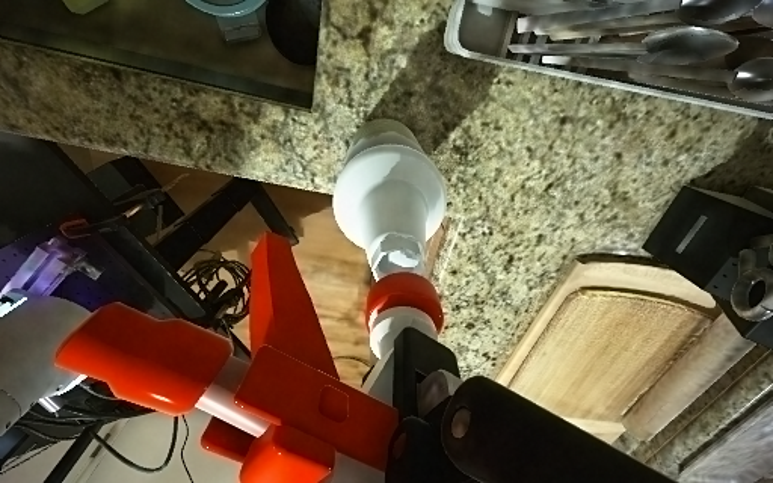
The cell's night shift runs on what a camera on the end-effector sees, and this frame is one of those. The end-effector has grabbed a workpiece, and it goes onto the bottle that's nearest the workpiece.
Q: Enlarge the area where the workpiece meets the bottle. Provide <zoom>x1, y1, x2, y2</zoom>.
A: <zoom>310, 220, 470, 380</zoom>
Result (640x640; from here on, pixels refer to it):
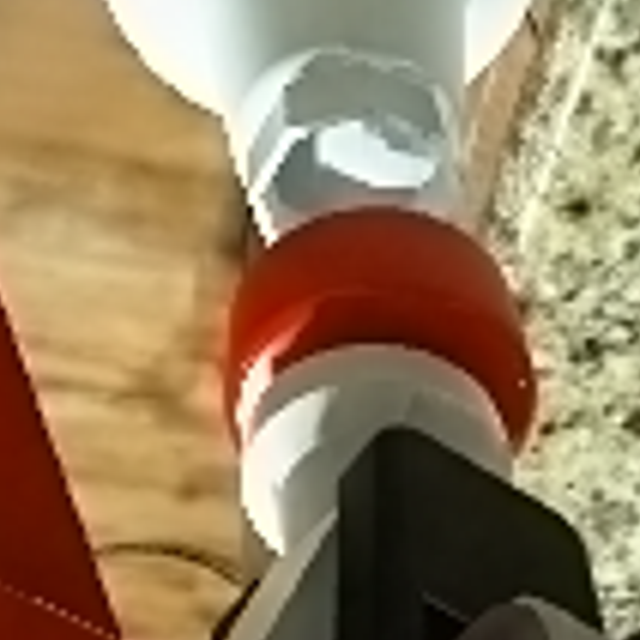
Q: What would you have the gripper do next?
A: Tilt the workpiece's rear end 4.6° to the far side, pivoting on its leading end. Shift the workpiece 4.7 mm to the near side. Then push it straight on.
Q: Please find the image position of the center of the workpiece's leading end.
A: [372, 332]
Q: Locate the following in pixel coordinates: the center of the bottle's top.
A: [357, 200]
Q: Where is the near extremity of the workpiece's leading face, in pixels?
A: [356, 207]
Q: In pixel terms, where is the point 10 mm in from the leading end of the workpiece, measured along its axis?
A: [378, 388]
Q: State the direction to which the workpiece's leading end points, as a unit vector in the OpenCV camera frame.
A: [-0.01, -0.41, 0.91]
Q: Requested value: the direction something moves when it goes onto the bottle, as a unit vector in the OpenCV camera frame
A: [-0.04, -0.48, 0.87]
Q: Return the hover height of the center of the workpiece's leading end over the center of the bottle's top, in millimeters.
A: 19.7
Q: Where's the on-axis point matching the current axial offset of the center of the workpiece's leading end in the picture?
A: [371, 300]
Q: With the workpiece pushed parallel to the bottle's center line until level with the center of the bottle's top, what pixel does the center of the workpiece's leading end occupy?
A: [359, 231]
